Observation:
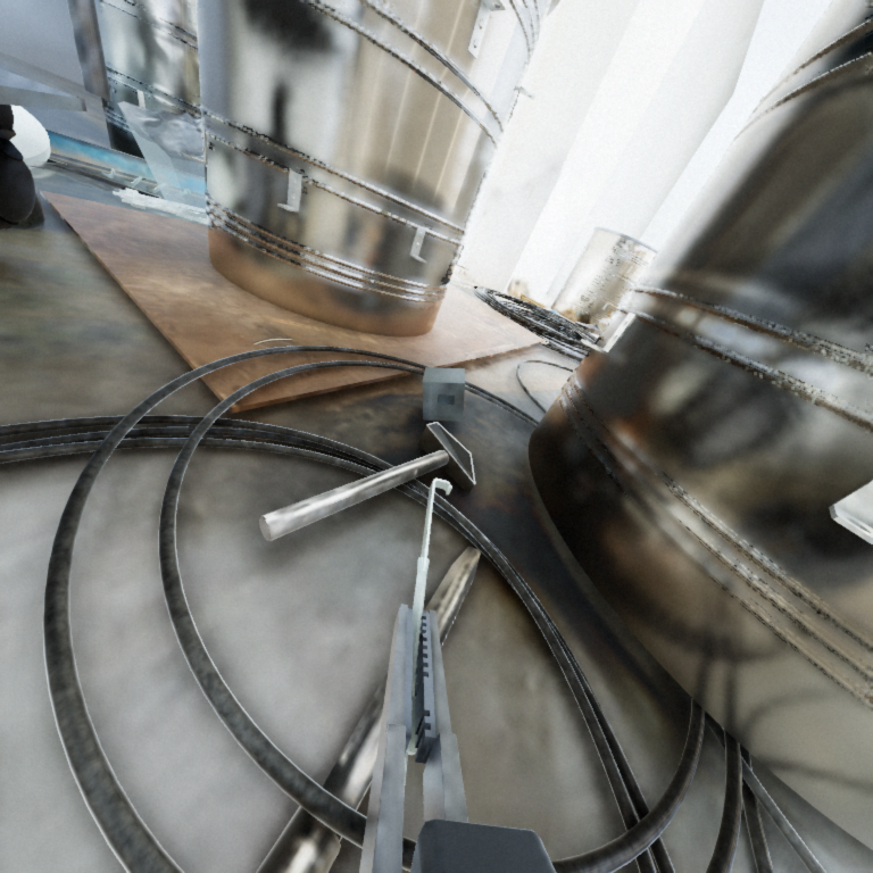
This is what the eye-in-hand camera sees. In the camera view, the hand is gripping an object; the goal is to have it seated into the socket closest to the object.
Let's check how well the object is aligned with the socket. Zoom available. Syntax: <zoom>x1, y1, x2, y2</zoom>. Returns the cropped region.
<zoom>300, 320, 550, 570</zoom>
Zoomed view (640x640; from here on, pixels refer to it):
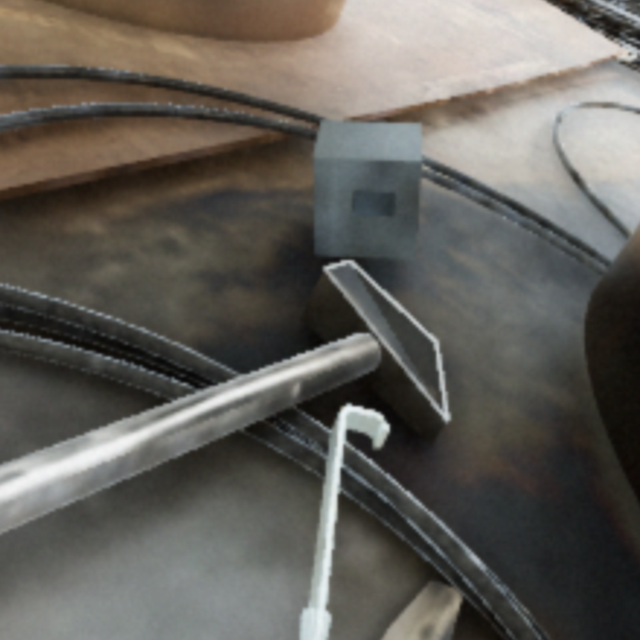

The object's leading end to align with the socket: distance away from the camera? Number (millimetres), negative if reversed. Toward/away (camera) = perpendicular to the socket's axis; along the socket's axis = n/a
2

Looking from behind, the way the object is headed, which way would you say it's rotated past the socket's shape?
Clockwise.

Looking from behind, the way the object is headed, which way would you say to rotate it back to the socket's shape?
Counterclockwise.

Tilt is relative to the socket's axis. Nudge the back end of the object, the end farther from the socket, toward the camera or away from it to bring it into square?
Toward the camera

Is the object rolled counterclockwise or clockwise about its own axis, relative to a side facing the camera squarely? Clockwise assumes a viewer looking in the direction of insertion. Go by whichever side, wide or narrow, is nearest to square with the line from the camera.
Clockwise

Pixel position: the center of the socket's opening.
(373, 203)

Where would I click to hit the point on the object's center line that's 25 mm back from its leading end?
(354, 486)

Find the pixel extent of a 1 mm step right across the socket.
2.3

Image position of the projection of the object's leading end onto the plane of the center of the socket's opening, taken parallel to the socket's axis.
(374, 200)
